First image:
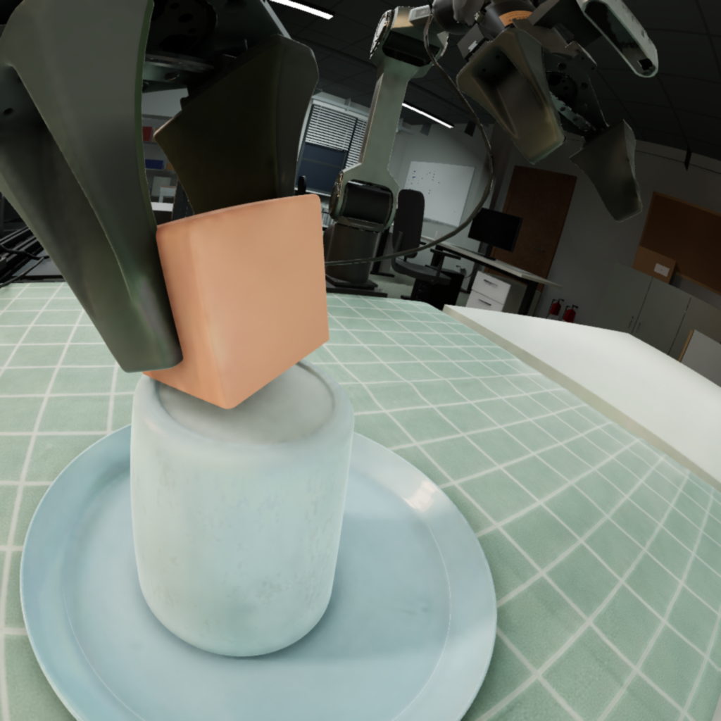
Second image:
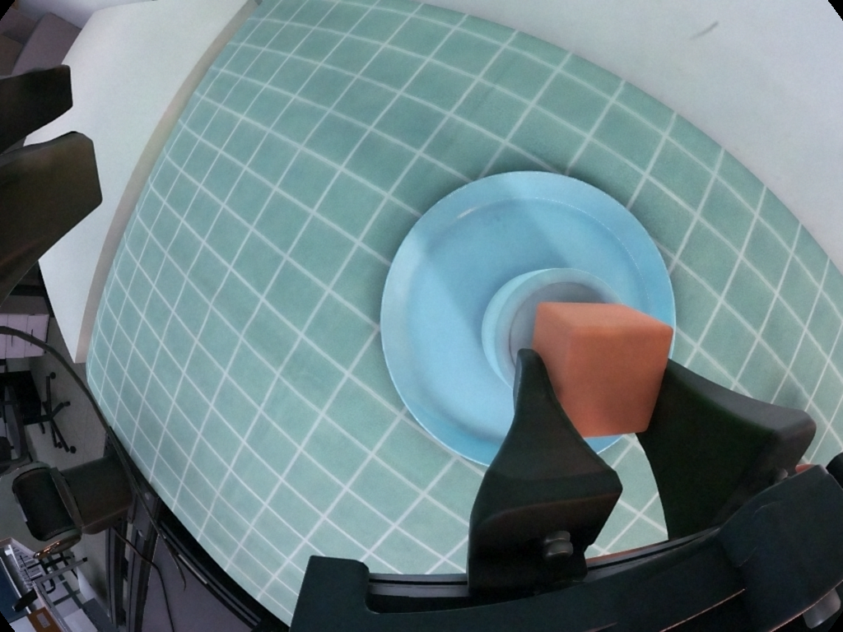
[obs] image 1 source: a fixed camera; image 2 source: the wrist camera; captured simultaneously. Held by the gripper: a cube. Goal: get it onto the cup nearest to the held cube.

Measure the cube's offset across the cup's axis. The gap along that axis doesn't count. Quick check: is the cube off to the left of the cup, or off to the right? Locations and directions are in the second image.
It's off to the right.
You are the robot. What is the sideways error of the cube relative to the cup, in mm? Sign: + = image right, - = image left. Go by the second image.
+2.4 mm
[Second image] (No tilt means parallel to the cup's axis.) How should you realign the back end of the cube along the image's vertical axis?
Tilt it up
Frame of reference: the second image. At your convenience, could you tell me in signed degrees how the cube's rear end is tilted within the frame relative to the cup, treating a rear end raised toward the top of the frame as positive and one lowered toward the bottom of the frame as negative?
-14.3°
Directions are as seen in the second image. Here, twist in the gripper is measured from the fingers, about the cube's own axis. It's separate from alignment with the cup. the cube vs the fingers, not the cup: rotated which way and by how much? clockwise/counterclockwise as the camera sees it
clockwise, 5.0°
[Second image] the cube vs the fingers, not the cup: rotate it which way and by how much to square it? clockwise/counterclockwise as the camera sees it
counterclockwise, 5.0°
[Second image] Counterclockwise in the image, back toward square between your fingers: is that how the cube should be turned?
Yes
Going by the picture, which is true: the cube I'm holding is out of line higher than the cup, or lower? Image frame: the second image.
lower
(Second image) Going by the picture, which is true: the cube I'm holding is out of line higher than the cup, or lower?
lower
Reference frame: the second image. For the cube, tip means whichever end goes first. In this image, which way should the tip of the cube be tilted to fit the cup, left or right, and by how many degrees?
Right, 9.0 degrees
